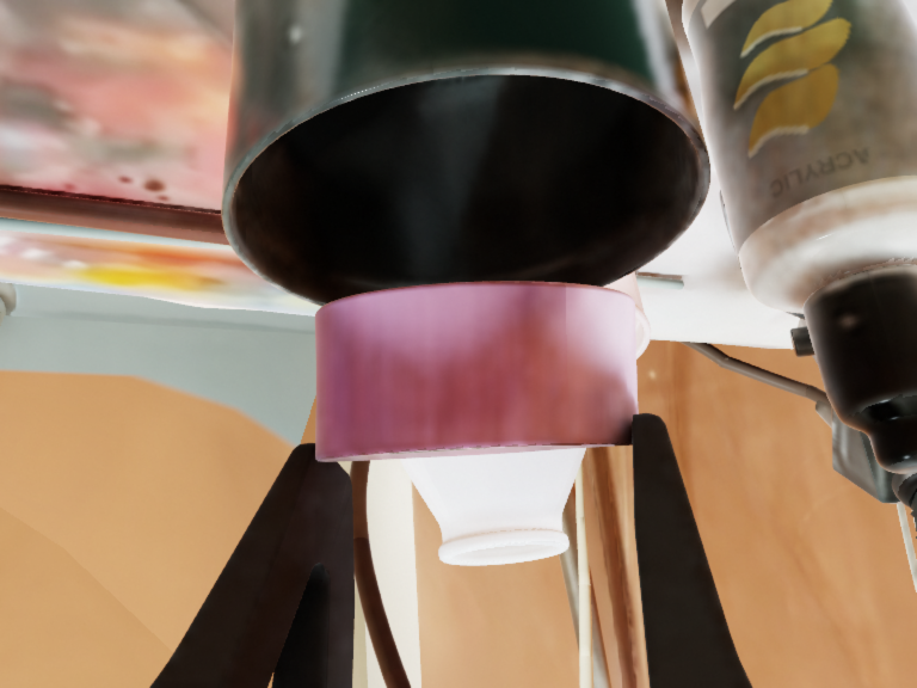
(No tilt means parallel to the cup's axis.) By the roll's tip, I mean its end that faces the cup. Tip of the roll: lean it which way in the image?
Left
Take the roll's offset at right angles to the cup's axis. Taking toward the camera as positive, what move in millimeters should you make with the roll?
2.5 mm
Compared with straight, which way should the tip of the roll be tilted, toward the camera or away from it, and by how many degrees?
Away from the camera, 14°
